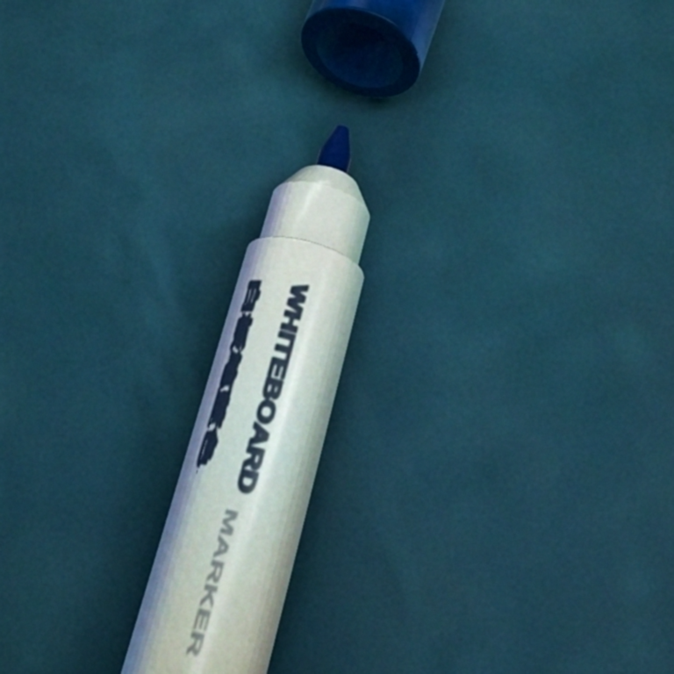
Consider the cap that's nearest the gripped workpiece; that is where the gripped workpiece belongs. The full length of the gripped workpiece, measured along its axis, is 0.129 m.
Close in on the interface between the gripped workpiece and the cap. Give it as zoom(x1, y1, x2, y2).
zoom(190, 0, 610, 420)
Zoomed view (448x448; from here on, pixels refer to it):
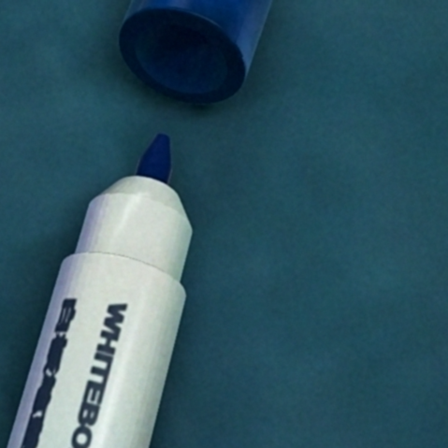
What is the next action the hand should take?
Tilt the gripped workpiece's rear end 5° left, pivoting on its leading end. Move the gripped workpiece 7.1 mm to the far side. Then slide it straight in.
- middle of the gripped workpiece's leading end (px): [162, 138]
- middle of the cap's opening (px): [180, 60]
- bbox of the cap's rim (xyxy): [135, 24, 226, 93]
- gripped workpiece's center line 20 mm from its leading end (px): [124, 279]
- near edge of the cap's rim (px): [192, 29]
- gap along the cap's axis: 17.4 mm
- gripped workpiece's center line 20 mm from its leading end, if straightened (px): [112, 273]
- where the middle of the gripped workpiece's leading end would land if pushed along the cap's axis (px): [201, 32]
